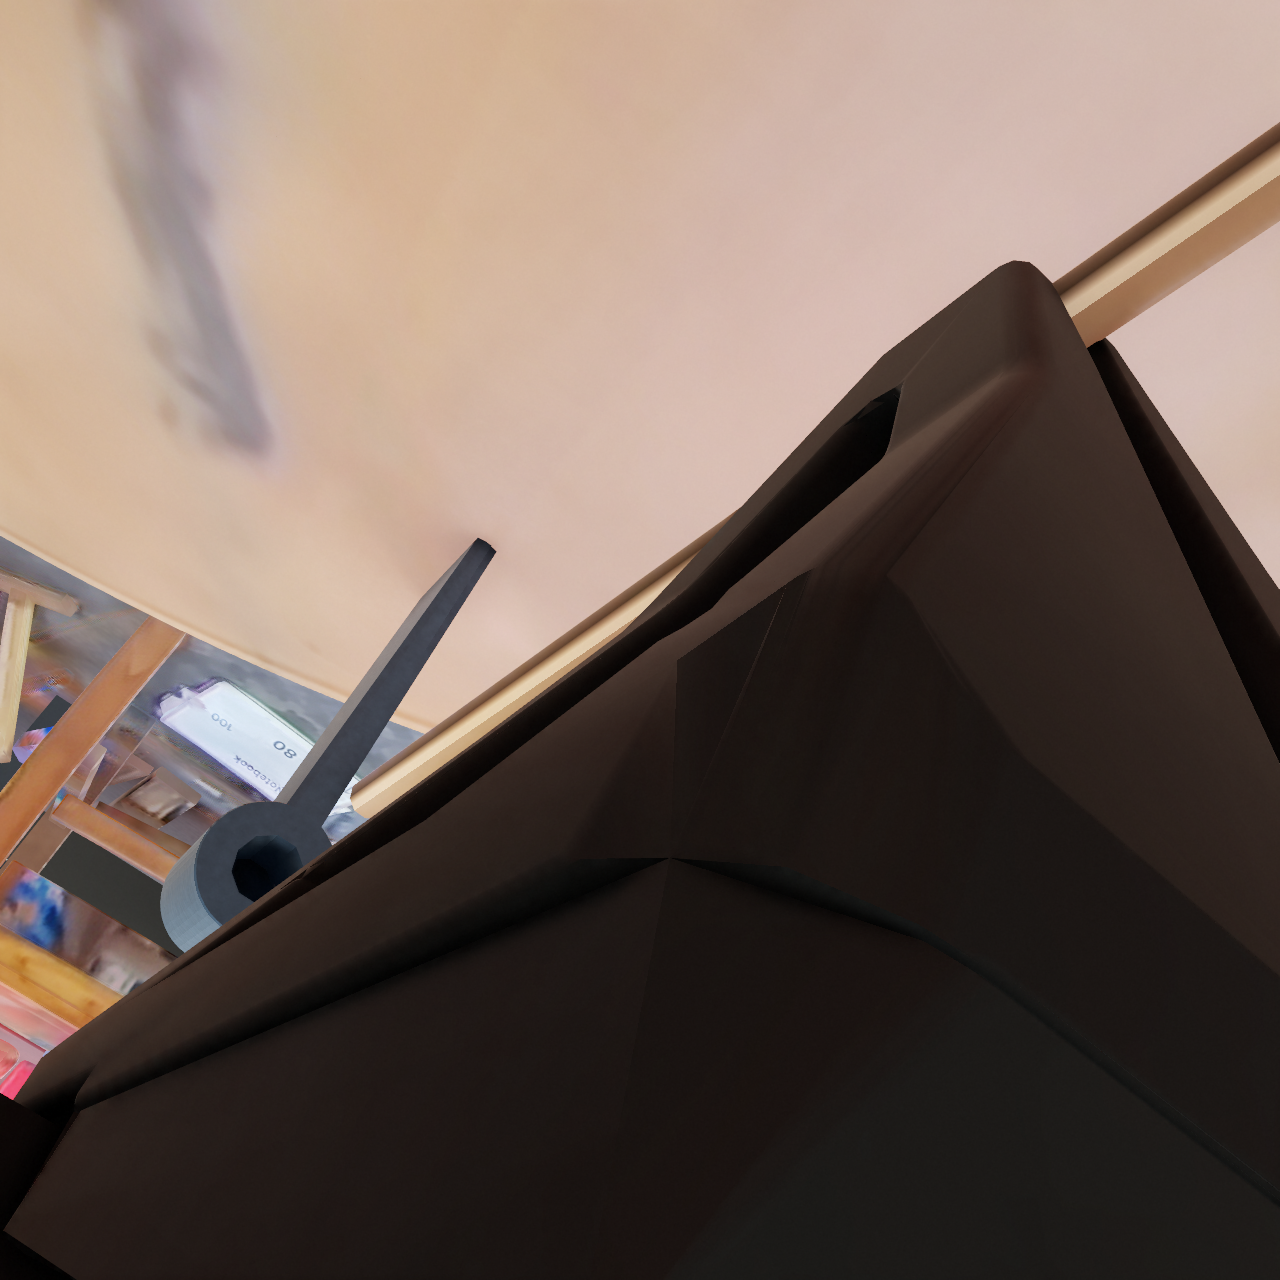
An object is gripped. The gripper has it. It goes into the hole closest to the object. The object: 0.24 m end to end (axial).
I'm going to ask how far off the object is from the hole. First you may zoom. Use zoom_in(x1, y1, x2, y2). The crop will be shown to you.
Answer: zoom_in(150, 680, 430, 960)
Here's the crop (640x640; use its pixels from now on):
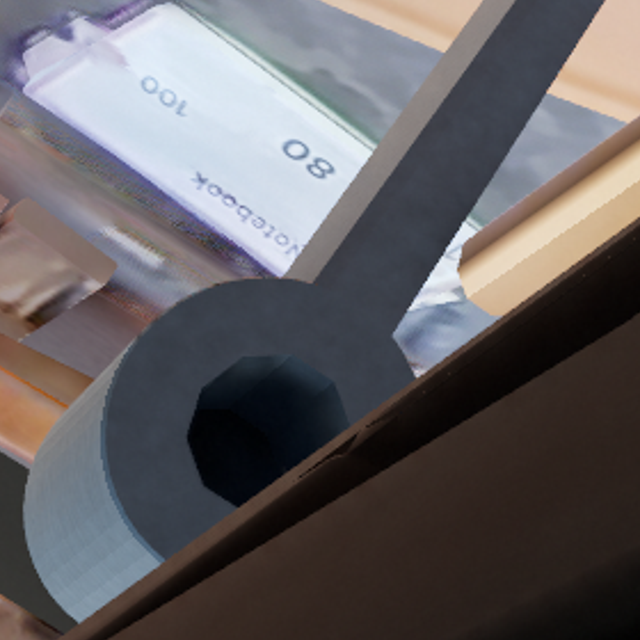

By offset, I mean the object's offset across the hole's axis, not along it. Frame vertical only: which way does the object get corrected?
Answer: Toward the bottom

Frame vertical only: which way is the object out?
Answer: Toward the top

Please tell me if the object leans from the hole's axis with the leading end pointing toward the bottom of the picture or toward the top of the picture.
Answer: Down

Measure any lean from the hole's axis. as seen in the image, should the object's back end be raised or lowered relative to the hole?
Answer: it should be lowered.

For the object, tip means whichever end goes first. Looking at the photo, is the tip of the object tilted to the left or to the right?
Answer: To the left.

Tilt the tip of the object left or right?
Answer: Right
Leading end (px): [495, 275]
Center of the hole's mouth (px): [269, 433]
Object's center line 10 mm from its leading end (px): [565, 226]
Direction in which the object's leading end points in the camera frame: [-0.56, 0.37, 0.74]
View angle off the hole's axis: 15 deg
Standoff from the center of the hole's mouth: 26.7 mm
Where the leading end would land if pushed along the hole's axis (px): [382, 359]
